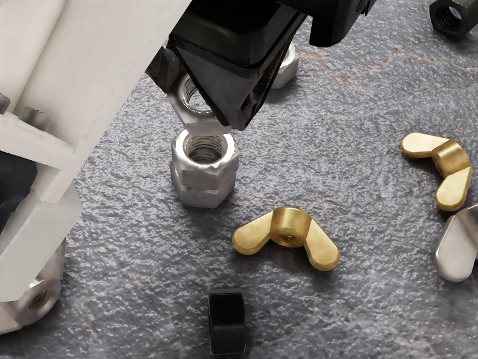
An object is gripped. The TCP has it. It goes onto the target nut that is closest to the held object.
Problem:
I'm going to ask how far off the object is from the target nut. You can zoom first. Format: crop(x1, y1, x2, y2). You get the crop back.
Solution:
crop(140, 20, 290, 170)
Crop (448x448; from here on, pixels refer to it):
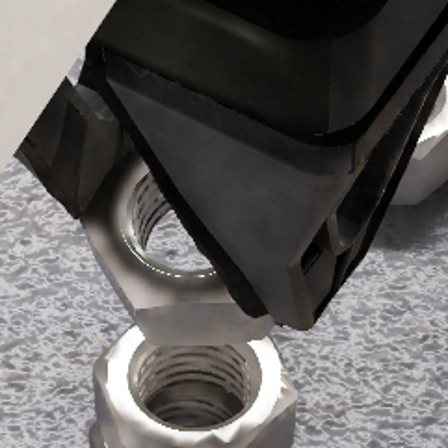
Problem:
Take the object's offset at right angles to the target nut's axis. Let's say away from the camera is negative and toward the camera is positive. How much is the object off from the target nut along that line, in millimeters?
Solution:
-3 mm
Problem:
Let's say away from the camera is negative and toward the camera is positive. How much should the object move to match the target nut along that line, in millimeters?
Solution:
+3 mm
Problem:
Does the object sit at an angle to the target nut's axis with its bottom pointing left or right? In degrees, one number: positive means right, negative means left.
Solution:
8
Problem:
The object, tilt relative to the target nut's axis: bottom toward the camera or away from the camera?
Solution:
away
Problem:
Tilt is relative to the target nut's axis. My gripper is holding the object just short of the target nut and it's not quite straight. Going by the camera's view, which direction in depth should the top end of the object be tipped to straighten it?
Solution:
Away from the camera
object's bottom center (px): [208, 257]
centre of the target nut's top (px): [195, 376]
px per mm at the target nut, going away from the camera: 6.4
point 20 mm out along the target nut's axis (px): [196, 279]
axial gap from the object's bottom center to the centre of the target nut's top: 21 mm
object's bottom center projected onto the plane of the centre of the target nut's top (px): [206, 358]
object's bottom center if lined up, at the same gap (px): [196, 275]
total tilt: 15°
